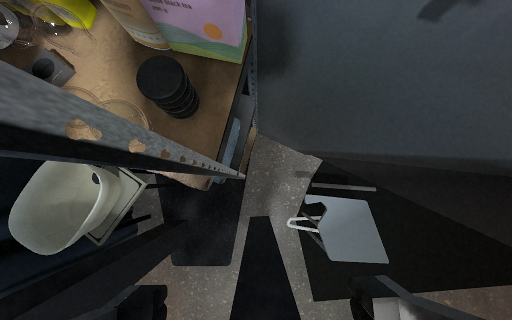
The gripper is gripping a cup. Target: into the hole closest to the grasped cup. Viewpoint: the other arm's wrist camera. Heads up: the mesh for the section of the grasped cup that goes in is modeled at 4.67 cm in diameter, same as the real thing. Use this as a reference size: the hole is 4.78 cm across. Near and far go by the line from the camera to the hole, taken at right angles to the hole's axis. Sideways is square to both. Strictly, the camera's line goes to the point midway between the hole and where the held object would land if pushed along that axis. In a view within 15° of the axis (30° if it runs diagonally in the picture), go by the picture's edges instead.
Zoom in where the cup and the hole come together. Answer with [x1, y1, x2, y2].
[0, 0, 130, 130]
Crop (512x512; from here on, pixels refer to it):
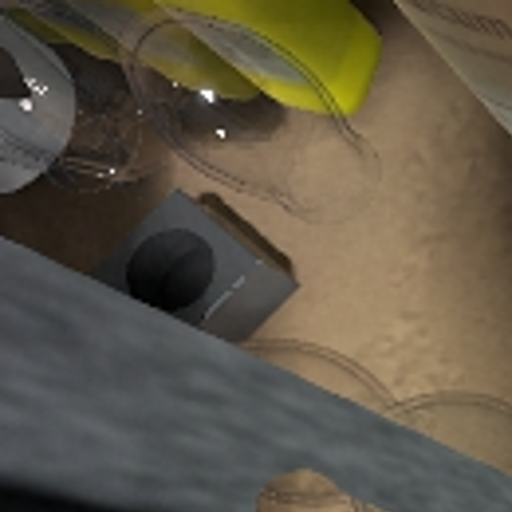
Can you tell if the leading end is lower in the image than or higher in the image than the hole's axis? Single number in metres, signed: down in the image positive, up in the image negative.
-0.0339
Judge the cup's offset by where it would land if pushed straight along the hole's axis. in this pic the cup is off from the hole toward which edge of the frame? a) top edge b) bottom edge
a
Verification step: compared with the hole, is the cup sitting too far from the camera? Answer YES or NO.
NO
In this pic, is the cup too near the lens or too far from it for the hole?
Too near
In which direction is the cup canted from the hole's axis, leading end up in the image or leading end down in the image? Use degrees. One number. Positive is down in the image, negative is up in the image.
0.3
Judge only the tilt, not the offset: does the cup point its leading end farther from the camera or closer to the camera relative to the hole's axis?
Closer
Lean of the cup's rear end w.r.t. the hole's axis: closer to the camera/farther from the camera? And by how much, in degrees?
5.1 degrees farther
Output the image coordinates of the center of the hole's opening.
(170, 270)
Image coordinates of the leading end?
(99, 151)
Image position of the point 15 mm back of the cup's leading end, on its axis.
(53, 124)
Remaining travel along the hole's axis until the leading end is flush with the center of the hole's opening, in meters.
0.0522 m
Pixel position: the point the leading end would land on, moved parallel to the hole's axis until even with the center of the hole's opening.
(224, 228)
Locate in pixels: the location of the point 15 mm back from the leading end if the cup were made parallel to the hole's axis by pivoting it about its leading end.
(55, 125)
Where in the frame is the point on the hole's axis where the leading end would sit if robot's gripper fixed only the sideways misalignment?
(35, 200)
